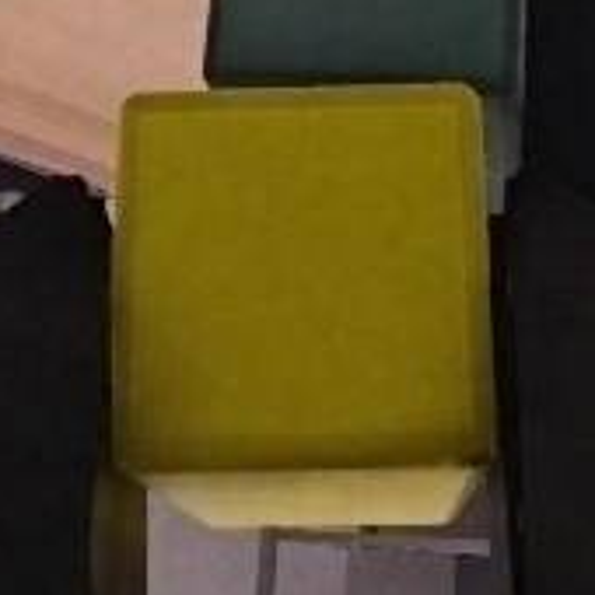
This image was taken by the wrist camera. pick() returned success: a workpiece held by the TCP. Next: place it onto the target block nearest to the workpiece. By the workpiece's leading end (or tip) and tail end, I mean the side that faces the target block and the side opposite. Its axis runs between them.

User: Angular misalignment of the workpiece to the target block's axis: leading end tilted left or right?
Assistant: Left

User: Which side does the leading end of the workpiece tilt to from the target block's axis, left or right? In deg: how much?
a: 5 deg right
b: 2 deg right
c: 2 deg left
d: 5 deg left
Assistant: d

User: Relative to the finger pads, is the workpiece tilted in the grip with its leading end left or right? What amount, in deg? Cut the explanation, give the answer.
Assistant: 0 deg

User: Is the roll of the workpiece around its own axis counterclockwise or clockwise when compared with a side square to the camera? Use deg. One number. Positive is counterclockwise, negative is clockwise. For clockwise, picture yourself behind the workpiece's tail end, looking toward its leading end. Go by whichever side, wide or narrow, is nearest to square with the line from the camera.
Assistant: 2

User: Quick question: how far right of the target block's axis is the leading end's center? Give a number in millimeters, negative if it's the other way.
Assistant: -5.3

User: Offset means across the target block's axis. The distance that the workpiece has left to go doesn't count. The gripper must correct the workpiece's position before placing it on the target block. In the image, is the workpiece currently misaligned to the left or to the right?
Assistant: To the left

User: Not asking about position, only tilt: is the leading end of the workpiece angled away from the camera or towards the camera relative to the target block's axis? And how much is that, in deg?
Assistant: 1 deg away

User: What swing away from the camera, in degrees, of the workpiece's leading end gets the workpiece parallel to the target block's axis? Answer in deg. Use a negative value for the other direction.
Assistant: -1

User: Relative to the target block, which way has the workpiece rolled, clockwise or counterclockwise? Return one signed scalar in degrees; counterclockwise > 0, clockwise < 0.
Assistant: -5
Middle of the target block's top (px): (370, 135)
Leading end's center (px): (313, 186)
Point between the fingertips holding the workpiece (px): (307, 254)
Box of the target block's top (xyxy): [195, 83, 521, 180]
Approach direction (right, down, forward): [0.08, -0.93, 0.36]
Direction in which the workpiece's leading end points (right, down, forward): [-0.01, -0.92, 0.38]
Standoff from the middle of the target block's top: 6.1 mm
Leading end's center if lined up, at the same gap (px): (367, 195)
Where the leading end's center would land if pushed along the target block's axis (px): (317, 125)
